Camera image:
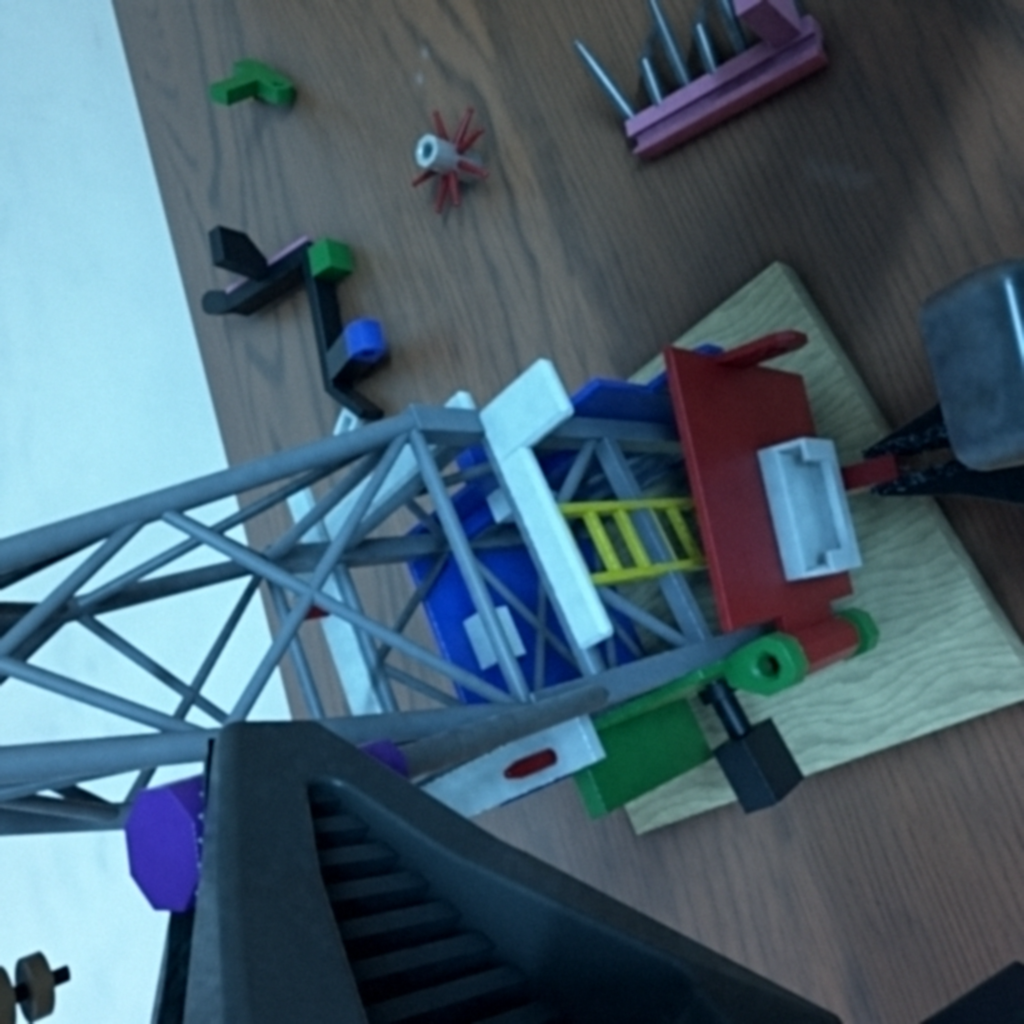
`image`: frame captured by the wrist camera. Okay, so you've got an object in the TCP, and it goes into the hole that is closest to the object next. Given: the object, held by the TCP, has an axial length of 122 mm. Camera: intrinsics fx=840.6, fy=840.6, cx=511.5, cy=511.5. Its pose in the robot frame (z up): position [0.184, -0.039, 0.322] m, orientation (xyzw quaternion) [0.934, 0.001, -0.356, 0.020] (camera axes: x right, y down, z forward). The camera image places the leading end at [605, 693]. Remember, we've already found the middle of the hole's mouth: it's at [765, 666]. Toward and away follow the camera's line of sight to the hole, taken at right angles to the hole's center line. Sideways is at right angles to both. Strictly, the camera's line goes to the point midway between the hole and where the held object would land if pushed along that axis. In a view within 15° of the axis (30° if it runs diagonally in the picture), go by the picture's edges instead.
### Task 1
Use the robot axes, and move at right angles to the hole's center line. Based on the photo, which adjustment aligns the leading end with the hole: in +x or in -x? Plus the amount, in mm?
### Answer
+x, 11.7 mm
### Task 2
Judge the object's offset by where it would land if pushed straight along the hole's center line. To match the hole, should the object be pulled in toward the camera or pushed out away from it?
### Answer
Pulled in
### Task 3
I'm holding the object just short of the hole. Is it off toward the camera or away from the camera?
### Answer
It's off away from the camera.
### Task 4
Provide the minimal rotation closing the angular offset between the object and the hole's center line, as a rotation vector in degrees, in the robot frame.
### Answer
[3, -8, 0]
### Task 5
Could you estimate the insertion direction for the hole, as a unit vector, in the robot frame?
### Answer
[0.00, 0.00, -1.00]
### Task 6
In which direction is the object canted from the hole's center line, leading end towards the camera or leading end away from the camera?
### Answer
Away
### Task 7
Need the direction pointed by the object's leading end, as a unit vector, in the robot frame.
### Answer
[-0.14, -0.06, -0.99]
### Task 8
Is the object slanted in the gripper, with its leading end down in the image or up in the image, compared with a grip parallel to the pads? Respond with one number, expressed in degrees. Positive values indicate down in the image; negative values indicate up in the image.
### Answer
0
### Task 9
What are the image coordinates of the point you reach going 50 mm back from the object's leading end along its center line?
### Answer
[489, 734]
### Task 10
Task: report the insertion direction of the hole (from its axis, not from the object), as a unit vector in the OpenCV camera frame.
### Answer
[0.66, -0.04, 0.75]
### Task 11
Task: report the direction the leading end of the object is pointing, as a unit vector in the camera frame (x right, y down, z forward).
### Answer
[0.55, 0.02, 0.83]
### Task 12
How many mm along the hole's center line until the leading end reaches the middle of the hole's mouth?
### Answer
64.4 mm
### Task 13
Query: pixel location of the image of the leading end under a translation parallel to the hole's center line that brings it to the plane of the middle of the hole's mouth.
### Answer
[729, 651]
